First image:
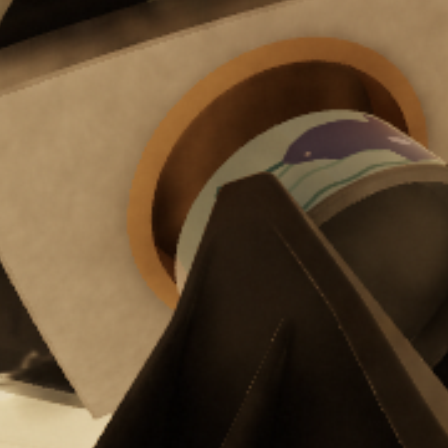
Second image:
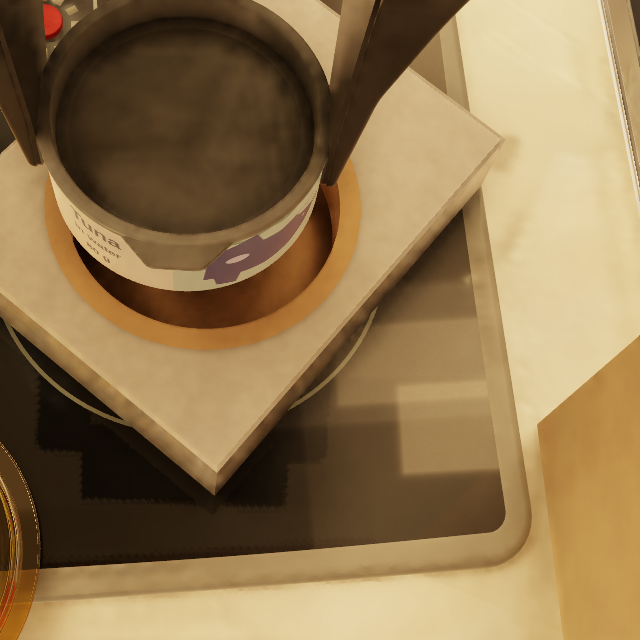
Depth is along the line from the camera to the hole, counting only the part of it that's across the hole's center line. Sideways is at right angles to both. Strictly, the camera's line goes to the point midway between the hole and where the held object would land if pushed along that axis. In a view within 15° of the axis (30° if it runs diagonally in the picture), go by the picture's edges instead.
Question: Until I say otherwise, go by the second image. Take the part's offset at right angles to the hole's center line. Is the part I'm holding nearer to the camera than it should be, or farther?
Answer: It's farther than it should be.
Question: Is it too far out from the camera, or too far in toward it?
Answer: Too far out from the camera, 4.8 mm.
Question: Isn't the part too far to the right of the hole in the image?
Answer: No
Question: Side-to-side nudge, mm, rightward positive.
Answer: 4.5 mm
